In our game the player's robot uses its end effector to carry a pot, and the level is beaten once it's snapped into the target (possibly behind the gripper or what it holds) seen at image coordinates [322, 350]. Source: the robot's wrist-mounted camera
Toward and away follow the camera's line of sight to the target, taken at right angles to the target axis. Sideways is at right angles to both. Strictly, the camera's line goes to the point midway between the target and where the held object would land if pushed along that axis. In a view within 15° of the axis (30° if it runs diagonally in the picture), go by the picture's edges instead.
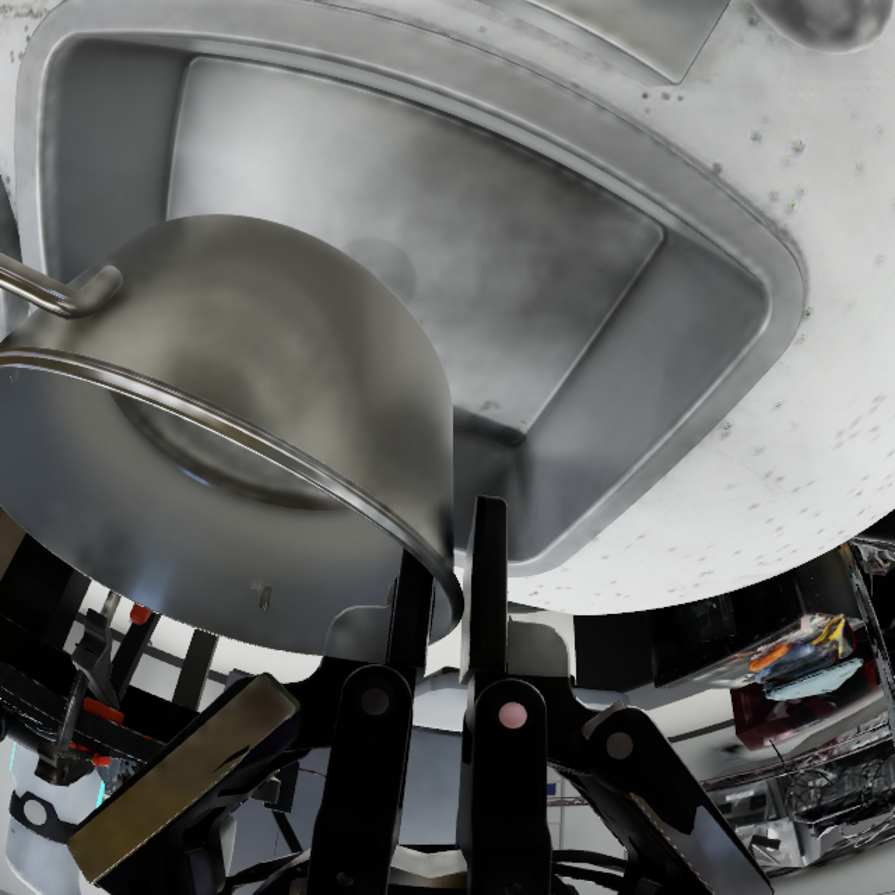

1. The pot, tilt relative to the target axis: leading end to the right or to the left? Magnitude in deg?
2.9° left

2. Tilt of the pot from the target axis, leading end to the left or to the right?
left

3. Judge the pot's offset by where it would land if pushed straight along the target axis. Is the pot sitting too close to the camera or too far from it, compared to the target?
Too far

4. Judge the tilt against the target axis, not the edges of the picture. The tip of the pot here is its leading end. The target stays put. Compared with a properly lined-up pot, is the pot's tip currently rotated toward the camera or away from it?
The tip is rotated 3.7° toward the camera.

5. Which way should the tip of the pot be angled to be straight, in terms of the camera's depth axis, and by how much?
Away from the camera, 3.7°
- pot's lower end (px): [259, 385]
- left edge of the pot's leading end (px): [117, 310]
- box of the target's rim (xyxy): [47, 36, 787, 567]
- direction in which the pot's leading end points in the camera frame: [0.08, -0.77, 0.64]
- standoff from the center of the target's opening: 9.3 mm
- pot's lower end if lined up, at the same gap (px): [312, 369]
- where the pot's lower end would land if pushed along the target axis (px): [270, 367]
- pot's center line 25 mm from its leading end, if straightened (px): [225, 444]
